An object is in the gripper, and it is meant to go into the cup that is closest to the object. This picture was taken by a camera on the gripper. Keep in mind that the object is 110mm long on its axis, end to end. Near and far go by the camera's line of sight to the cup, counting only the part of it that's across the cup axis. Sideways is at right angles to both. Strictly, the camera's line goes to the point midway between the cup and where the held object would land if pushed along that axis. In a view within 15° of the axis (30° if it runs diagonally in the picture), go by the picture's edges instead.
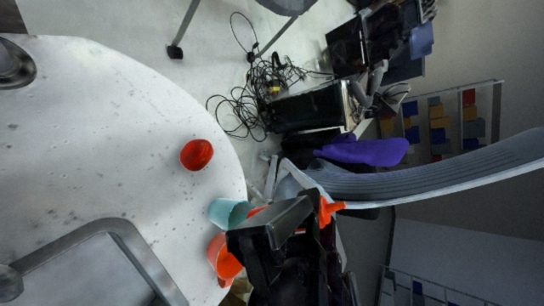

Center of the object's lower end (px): [254, 223]
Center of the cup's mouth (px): [242, 219]
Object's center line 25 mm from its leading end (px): [271, 221]
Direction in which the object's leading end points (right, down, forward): [-0.82, 0.30, 0.49]
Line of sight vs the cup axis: 40°
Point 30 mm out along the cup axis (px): [257, 224]
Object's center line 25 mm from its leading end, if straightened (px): [269, 228]
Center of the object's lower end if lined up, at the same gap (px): [254, 223]
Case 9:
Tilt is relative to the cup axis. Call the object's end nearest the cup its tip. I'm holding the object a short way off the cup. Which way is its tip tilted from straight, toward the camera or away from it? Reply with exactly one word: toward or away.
toward
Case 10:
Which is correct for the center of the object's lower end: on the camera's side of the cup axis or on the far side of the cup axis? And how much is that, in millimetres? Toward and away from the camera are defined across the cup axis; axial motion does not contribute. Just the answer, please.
Far side, 0.3 mm
